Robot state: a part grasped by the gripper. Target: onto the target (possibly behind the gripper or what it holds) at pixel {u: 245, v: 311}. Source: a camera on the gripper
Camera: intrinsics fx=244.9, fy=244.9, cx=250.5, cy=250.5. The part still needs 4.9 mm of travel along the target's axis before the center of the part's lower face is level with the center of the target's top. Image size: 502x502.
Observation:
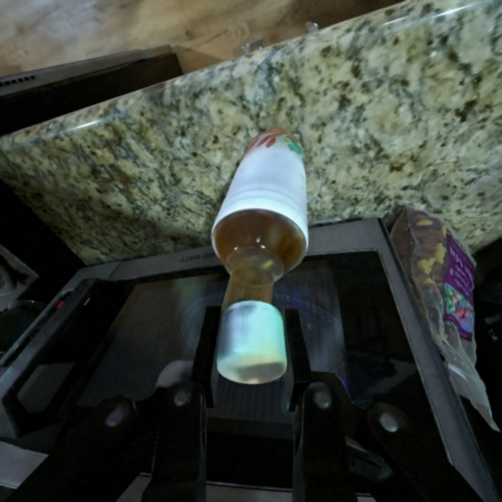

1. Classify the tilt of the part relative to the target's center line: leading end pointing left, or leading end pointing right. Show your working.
Leading end at (252, 320)
20 mm back along its center line: (251, 359)
If it were straight, that would be at (245, 360)
The difference has a component of 5.2 px right
At about 2.31 px/mm, that's 5.2 / 2.31 = 2.3 mm
Its back end leans asin(2.3 / 20) = 7° that way, so its leading end points left
Answer: Left
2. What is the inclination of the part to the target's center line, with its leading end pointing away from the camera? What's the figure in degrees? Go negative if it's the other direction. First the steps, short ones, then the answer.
If it were straight, the part would be seen about 59° from end-on
It's seen about 55° from end-on
Its back end leans 59 - 55 = 4° closer to the camera, so its leading end points farther from the camera
Answer: 4
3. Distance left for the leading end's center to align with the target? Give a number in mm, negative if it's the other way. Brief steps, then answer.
Leading end at (252, 320), target at (245, 311)
Gap along the axis ≈ 4.9 mm
Pushed straight on, it lands at (253, 311)
Its miss has a component of 8.0 px right
Scale that way ≈ 1.96 px/mm
Offset = 8.0 / 1.96 = 4.1 mm
Answer: 4.1
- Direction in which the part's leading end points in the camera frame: [0.02, -0.64, 0.77]
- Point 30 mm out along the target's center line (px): (234, 372)
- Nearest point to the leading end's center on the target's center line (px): (243, 319)
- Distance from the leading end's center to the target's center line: 4.2 mm
